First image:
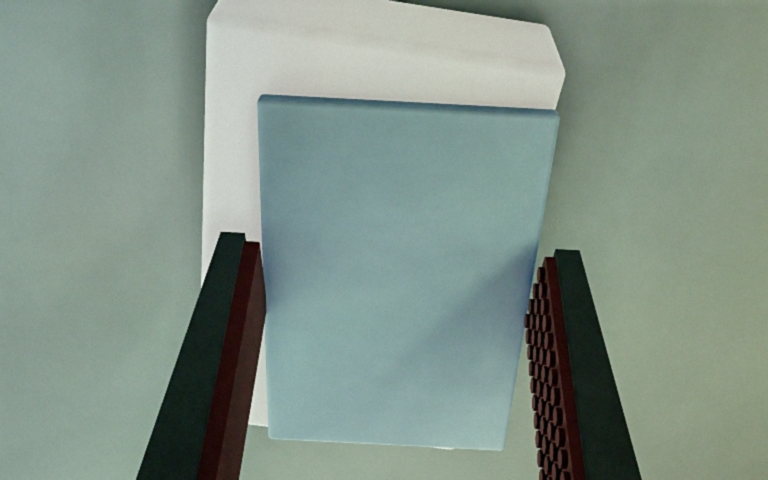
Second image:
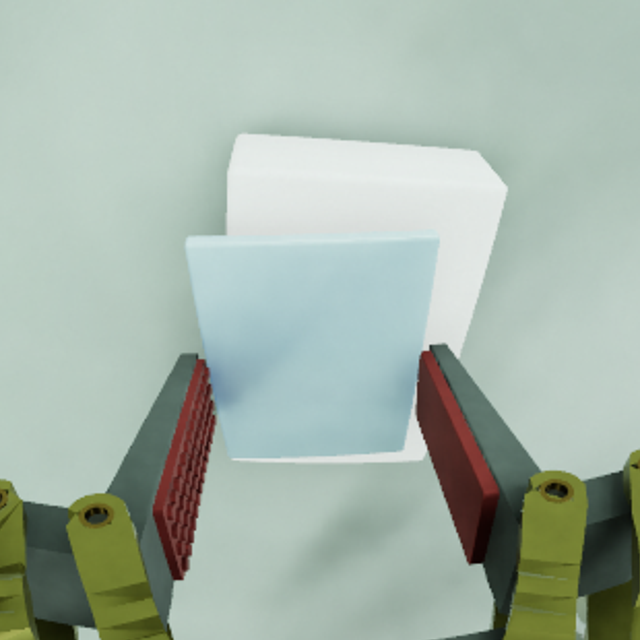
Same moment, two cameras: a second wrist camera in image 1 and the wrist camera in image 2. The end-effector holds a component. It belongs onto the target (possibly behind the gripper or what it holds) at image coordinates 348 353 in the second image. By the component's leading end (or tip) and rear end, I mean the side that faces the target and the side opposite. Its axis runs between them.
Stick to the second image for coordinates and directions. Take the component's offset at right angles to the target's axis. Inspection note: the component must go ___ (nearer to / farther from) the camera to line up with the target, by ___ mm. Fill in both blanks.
Farther from, 1.4 mm
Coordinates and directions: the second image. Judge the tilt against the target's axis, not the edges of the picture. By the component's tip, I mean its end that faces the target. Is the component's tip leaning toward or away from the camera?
It's leaning toward the camera.
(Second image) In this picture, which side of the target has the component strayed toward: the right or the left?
It has strayed toward the left.
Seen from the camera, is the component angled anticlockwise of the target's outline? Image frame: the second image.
Yes
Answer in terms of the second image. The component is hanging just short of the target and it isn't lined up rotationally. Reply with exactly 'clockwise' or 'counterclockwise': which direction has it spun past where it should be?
counterclockwise
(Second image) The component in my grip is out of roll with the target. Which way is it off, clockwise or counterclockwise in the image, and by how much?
Counterclockwise, by 6°.
